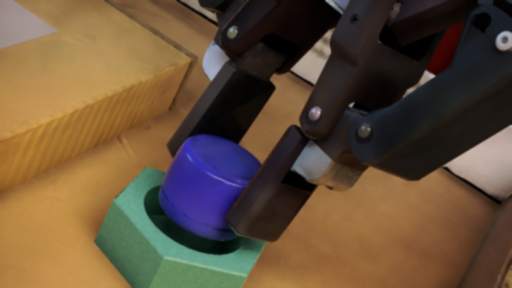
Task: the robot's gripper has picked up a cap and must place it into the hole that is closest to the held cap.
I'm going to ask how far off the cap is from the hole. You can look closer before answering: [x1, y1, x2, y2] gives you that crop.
[70, 68, 290, 288]
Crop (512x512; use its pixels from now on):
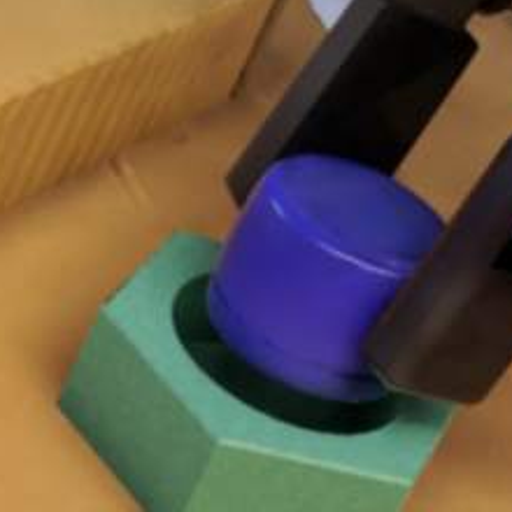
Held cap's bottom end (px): (303, 335)
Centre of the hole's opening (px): (289, 350)
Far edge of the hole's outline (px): (318, 294)
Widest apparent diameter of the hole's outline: 253 px
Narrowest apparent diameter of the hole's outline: 130 px
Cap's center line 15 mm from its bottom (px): (346, 249)
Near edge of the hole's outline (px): (258, 411)
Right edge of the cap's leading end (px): (399, 383)
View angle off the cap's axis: 61°
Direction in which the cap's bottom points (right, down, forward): [-0.41, 0.81, 0.41]
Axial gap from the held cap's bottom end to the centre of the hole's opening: 0.2 cm
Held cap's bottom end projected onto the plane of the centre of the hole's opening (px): (298, 345)
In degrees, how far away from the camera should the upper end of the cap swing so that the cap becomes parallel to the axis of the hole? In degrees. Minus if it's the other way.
-1
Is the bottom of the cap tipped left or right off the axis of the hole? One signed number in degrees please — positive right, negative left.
+1
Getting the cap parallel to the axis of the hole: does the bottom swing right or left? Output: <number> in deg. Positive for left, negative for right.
+1
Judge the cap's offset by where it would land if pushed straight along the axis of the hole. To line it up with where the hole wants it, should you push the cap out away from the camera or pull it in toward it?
Pull in
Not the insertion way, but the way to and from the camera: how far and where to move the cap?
2 mm closer to the camera
